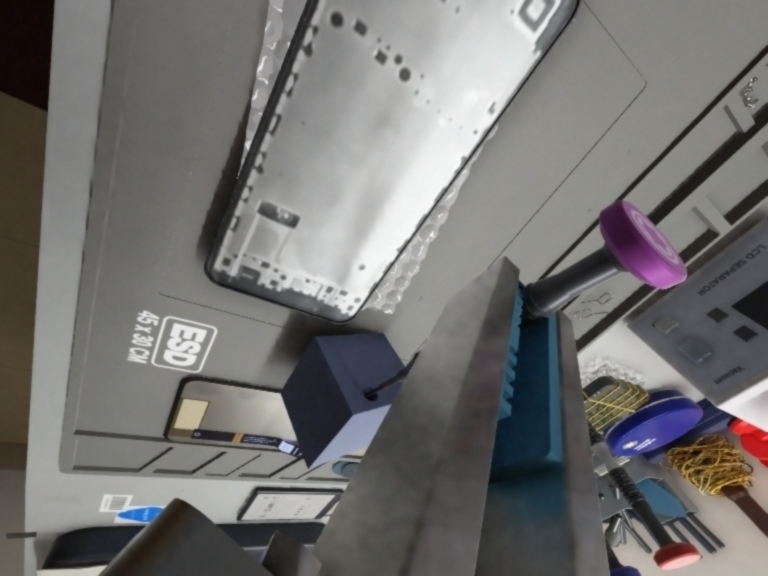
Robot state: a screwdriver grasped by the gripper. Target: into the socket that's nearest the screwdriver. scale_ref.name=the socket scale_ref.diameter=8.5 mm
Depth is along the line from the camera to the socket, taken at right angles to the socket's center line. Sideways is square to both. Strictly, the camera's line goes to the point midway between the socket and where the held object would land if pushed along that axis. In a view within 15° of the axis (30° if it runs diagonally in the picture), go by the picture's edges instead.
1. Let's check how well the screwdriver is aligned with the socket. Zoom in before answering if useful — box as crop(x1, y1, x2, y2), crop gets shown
crop(300, 320, 400, 420)
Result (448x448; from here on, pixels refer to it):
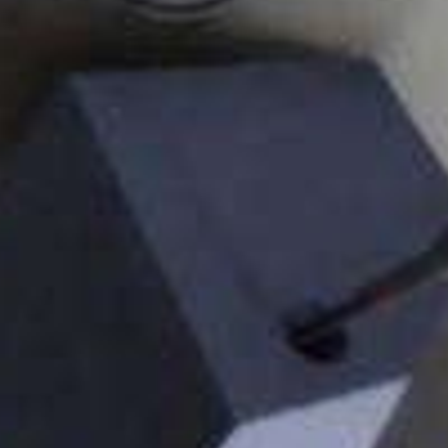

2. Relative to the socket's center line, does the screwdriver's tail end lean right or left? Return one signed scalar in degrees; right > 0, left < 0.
11

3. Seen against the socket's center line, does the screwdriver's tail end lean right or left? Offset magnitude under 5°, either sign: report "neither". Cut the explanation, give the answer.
right

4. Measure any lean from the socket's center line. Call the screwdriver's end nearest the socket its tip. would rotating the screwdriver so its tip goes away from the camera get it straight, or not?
no

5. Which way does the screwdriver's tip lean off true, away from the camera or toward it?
Away

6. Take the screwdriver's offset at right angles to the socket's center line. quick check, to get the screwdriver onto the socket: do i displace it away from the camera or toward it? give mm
away from the camera, 4.0 mm

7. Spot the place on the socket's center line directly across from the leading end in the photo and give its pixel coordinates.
(315, 327)

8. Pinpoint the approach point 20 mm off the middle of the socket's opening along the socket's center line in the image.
(410, 212)

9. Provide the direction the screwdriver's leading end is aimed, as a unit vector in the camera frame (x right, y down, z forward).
[-0.51, 0.50, 0.70]

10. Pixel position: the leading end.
(290, 341)

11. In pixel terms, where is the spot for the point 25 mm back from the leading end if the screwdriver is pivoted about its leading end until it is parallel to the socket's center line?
(414, 190)

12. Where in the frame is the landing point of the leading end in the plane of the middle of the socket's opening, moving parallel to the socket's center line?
(289, 342)

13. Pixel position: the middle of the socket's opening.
(314, 329)

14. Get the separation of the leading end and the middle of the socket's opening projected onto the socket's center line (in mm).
0.3 mm
